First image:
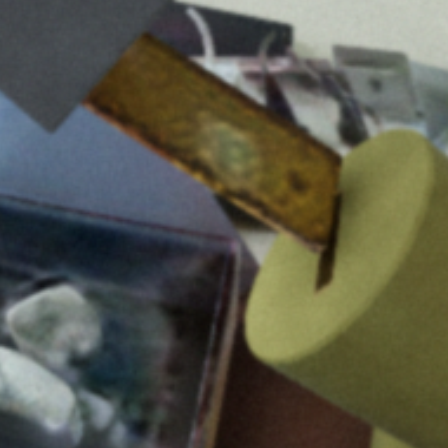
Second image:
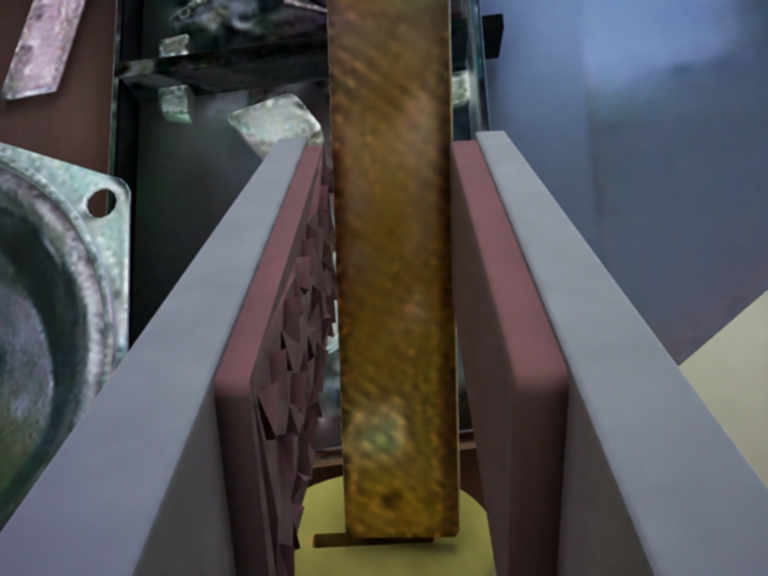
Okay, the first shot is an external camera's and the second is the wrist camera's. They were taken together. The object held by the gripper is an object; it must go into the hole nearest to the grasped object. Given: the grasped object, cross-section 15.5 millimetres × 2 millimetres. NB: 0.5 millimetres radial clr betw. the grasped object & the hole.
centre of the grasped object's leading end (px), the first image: (335, 207)
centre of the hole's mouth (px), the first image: (329, 238)
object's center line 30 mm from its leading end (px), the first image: (129, 76)
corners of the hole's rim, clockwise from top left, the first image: (327, 203), (343, 190), (332, 281), (313, 294)
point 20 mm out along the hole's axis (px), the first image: (198, 144)
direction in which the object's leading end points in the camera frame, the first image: [0.84, 0.53, 0.08]
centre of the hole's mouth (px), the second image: (373, 538)
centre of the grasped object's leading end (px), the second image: (401, 538)
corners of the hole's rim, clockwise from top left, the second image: (313, 534), (433, 528), (434, 542), (311, 548)
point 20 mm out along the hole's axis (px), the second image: (362, 407)
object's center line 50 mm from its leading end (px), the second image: (388, 162)
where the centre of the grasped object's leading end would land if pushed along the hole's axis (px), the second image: (401, 544)
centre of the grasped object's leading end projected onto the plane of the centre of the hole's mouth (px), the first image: (341, 211)
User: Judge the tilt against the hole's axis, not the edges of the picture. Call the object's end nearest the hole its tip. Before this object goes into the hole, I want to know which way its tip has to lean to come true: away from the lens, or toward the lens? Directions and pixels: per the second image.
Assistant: Away from the lens
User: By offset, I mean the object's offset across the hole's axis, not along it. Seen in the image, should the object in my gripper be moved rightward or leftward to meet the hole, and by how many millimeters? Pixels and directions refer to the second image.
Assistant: Leftward, 3.8 mm
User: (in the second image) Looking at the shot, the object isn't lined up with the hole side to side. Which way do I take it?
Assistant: Left
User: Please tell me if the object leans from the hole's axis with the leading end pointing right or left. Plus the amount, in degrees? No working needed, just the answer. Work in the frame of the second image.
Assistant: left, 2 degrees
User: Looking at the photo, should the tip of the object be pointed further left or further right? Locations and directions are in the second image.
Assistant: It should be pointed further right.
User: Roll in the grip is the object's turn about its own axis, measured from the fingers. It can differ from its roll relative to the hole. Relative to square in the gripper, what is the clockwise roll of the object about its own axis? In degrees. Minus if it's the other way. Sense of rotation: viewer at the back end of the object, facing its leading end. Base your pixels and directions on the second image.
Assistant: 10
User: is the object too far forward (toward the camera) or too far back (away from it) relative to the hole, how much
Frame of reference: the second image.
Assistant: too far forward, 1.9 mm
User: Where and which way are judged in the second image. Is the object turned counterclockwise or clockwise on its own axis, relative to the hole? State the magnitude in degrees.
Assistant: clockwise, 10 degrees
